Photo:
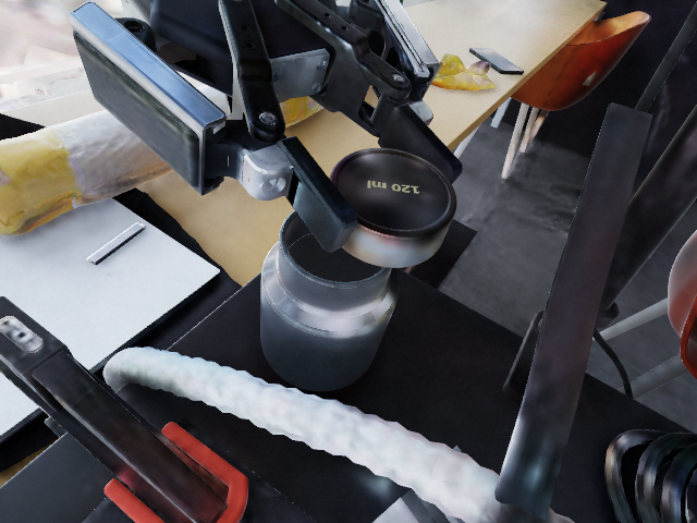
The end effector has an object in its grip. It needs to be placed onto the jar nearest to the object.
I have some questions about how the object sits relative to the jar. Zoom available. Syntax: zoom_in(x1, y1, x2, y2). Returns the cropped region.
zoom_in(260, 50, 630, 420)
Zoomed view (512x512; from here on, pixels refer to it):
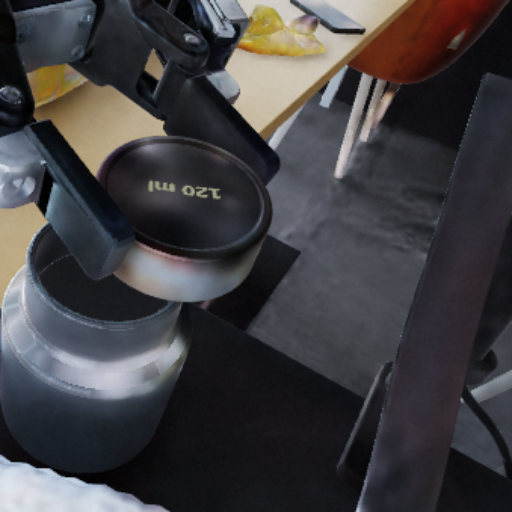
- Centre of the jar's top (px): (109, 259)
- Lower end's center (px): (172, 234)
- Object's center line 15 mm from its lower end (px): (183, 194)
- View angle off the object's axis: 47.6 degrees
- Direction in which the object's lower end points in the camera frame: [-0.12, 0.64, 0.76]
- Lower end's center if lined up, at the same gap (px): (111, 251)
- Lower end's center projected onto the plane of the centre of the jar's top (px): (170, 242)

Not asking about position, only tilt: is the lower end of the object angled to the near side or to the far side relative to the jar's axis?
Far side

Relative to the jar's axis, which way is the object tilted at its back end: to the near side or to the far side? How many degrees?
Near side, 4.3 degrees

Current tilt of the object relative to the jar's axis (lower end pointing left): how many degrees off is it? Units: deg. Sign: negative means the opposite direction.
-1.9

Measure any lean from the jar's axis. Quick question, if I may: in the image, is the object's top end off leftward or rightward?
It is off 1.9° leftward.

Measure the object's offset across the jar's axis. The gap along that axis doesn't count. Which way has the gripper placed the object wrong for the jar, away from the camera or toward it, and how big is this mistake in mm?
Away from the camera, 13.5 mm.

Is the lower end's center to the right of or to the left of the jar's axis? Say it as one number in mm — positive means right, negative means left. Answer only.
15.4
